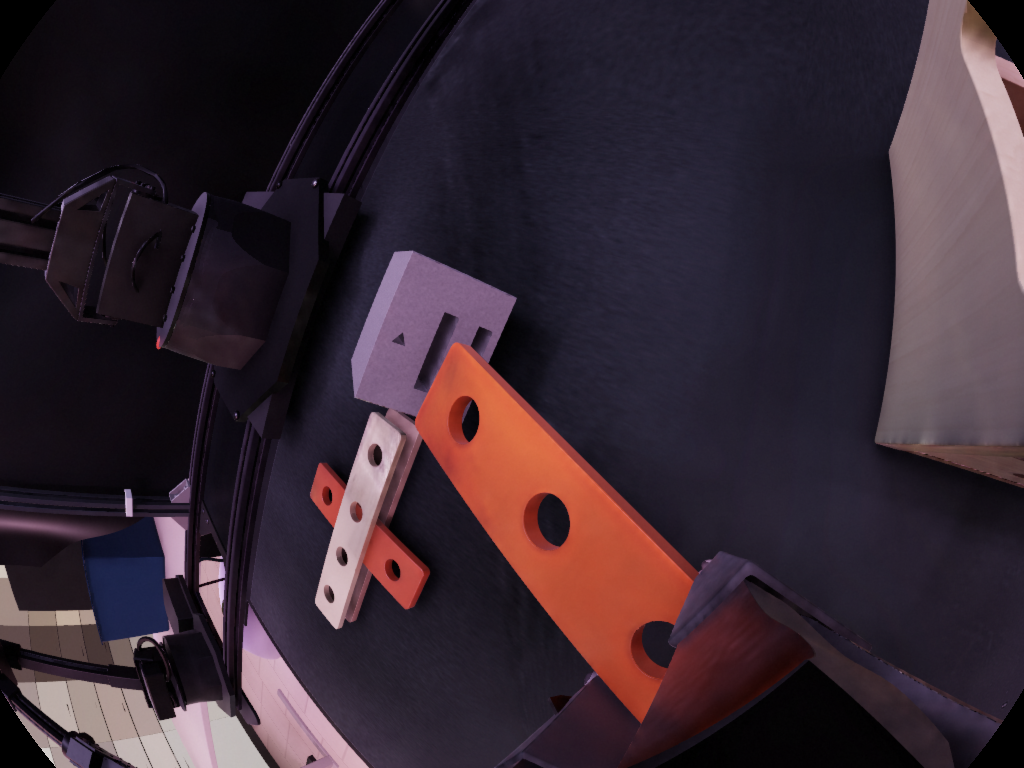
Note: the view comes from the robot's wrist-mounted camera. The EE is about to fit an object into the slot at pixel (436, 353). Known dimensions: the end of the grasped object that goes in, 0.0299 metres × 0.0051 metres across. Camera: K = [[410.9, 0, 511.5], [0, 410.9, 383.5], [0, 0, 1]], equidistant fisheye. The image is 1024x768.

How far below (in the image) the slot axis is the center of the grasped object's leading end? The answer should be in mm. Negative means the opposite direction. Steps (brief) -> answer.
Leading end at (439, 384), slot at (436, 353)
Gap along the axis ≈ 34.3 mm
Pushed straight in, it lands at (418, 356)
Its miss has a component of 1.6 px down in the image
Scale that way ≈ 2.6 px/mm
Offset = 1.6 / 2.6 = 0.6 mm
=> 0.6
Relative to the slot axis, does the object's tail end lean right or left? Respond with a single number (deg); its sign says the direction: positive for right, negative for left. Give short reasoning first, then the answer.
Leading end at (439, 384)
50 mm back along its center line: (539, 508)
If it were straight, that would be at (500, 464)
The difference has a component of 48.4 px right
At about 4.62 px/mm, that's 48.4 / 4.62 = 10.5 mm
Its tail end leans asin(10.5 / 50) = 12° that way, so its leading end points left
=> 12
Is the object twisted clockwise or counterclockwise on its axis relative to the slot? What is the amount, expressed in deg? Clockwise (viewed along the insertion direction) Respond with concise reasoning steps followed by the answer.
Across its leading end, its midline runs from (419, 423) to (460, 341)
Matched to the slot, that would run from (418, 423) to (462, 341)
So it's rolled about 2° counterclockwise
=> 2° counterclockwise
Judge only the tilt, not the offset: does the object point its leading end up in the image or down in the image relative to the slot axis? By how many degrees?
18° up
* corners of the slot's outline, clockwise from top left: (444, 311), (459, 318), (428, 393), (413, 388)
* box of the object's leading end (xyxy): [412, 339, 467, 424]
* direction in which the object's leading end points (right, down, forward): [-0.55, -0.55, 0.63]
